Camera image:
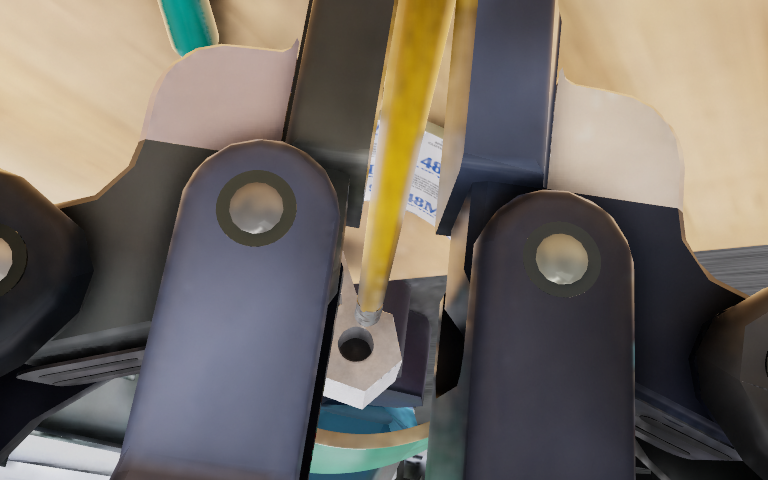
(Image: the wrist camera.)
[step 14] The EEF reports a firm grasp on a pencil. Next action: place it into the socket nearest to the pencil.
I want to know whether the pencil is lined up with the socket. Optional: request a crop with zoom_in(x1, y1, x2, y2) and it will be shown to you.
zoom_in(310, 280, 420, 390)
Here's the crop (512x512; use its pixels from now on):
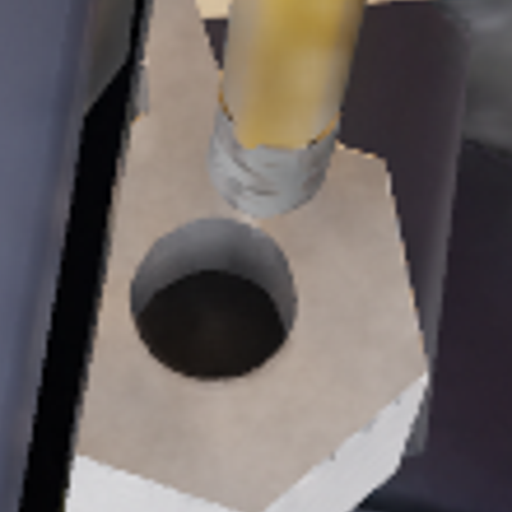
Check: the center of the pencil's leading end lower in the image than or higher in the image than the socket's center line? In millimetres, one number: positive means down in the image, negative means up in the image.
-1.3
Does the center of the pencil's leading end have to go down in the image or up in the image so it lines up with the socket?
Down
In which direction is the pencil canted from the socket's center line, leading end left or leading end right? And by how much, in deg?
1° left
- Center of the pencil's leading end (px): (267, 159)
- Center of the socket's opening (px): (215, 298)
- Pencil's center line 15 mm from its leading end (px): (280, 88)
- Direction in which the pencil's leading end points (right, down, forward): [-0.07, 0.38, 0.92]
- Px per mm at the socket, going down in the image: 13.4
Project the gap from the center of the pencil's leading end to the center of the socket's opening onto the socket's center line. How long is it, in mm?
Can't tell exactly when looking along the axis: probably 15 to 41 mm. A look from the side would help.
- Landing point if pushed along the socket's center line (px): (252, 282)
